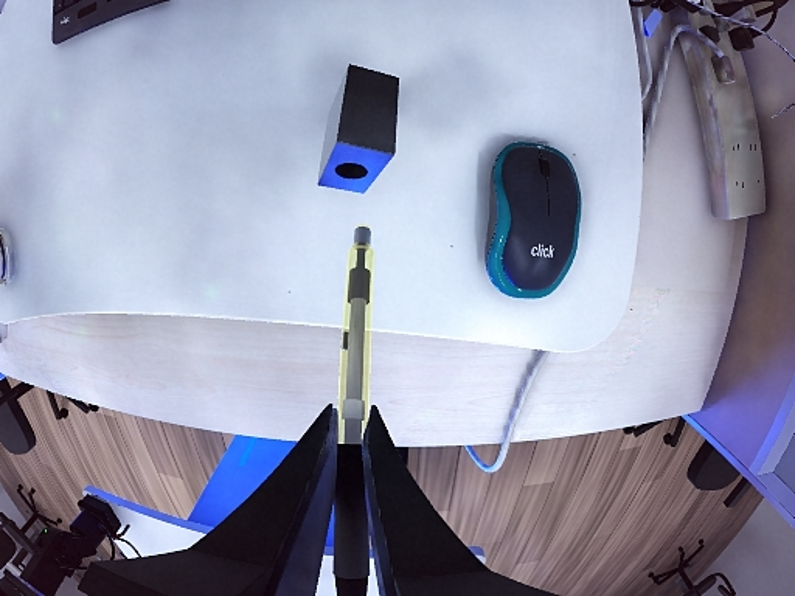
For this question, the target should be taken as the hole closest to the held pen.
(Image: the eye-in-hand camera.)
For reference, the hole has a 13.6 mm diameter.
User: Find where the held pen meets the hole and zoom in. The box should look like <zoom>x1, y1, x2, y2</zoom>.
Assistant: <zoom>290, 120, 480, 310</zoom>
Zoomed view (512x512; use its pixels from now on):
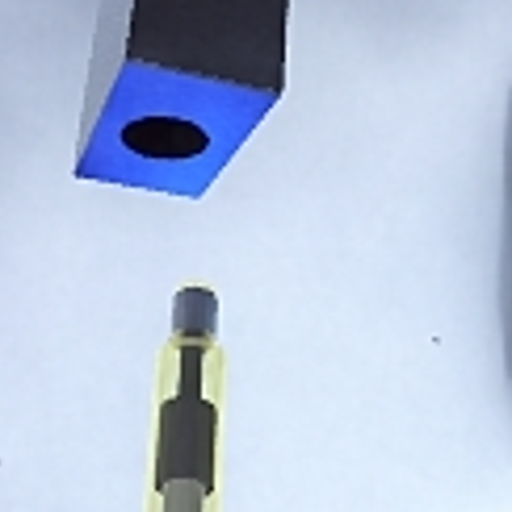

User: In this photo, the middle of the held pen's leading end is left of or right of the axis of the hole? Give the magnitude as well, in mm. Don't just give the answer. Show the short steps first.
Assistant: Leading end at (196, 292), hole at (164, 139)
Gap along the axis ≈ 25.3 mm
Pushed straight in, it lands at (208, 139)
Its miss has a component of 43.7 px right
Scale that way ≈ 6.6 px/mm
Offset = 43.7 / 6.6 = 6.6 mm
Answer: 6.6 mm right

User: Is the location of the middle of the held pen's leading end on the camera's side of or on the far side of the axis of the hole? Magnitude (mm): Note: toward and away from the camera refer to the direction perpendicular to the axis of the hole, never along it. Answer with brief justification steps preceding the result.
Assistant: Leading end at (196, 292), hole at (164, 139)
Gap along the axis ≈ 25.3 mm
Pushed straight in, it lands at (208, 139)
Its miss has a component of 3.2 px towards the camera
Scale that way ≈ 3.16 px/mm
Offset = 3.2 / 3.16 = 1.0 mm
Answer: 1.0 mm to the camera's side

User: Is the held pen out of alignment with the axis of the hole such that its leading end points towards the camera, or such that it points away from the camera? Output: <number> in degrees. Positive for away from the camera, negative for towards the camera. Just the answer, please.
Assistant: 18
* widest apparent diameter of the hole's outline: 90 px
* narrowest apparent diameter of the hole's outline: 43 px
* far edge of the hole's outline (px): (163, 159)
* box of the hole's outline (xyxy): [119, 116, 209, 159]
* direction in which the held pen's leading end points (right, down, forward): [0.00, -0.89, 0.45]
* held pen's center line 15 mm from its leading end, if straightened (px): (189, 394)
